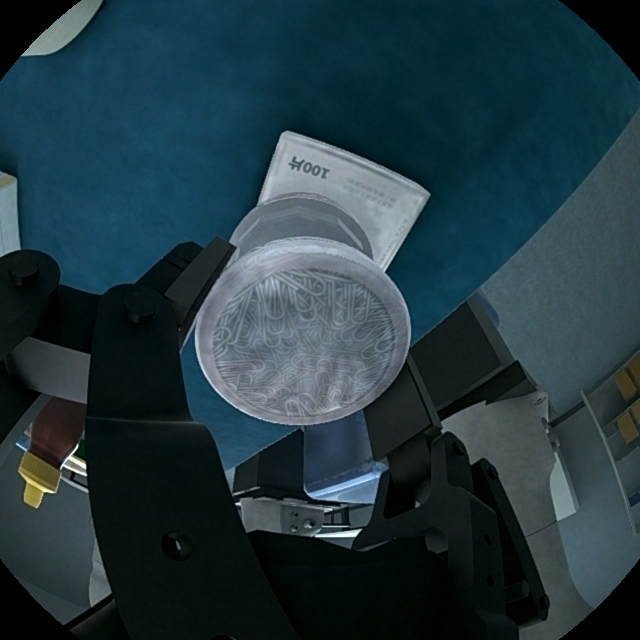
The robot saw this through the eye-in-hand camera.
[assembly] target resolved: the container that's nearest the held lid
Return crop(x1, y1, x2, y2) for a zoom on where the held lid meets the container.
crop(120, 120, 430, 430)
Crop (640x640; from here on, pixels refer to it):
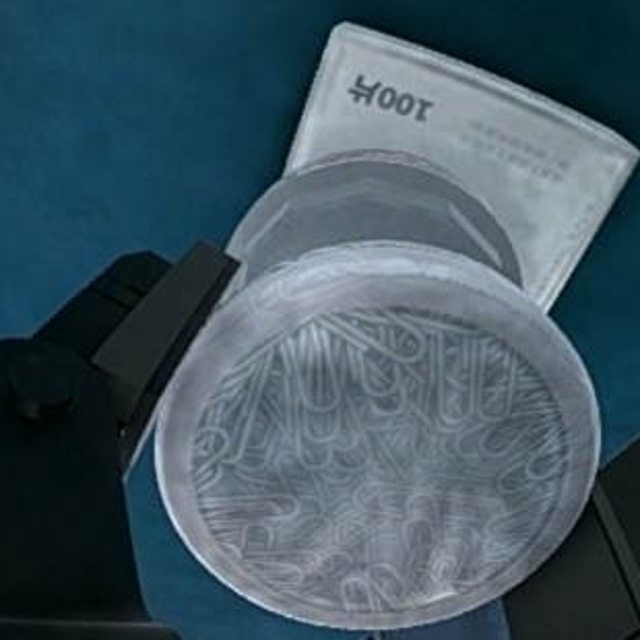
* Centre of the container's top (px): (367, 332)
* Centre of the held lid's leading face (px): (378, 449)
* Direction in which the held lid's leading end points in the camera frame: [-0.11, -0.50, 0.86]
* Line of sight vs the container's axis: 34°
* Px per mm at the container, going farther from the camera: 4.3
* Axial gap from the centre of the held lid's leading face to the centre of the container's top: 31.0 mm
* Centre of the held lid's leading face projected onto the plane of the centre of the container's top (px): (383, 332)
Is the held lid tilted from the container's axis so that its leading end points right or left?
Left
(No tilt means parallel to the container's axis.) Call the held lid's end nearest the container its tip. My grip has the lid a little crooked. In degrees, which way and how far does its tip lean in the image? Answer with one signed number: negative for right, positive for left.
4°
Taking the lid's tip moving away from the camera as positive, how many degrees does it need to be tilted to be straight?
-12°
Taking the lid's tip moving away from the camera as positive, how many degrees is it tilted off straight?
12°
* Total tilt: 13°
